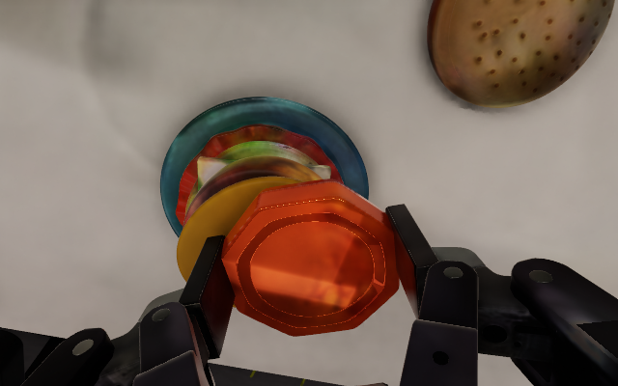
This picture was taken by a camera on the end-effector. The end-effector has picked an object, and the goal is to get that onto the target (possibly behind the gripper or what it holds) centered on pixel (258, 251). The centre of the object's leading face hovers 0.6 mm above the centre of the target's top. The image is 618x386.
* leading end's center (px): (311, 249)
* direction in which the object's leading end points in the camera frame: [-0.03, -0.48, 0.88]
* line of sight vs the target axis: 39°
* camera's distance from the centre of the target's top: 14.3 cm
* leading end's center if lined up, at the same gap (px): (258, 252)
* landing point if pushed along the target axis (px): (311, 249)
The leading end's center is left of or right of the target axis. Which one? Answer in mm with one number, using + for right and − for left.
20.5
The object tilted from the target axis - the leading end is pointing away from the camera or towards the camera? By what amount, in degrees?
0°
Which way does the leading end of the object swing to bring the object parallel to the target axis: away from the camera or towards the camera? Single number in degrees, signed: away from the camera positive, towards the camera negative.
0
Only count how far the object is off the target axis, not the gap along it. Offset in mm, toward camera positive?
2.1 mm
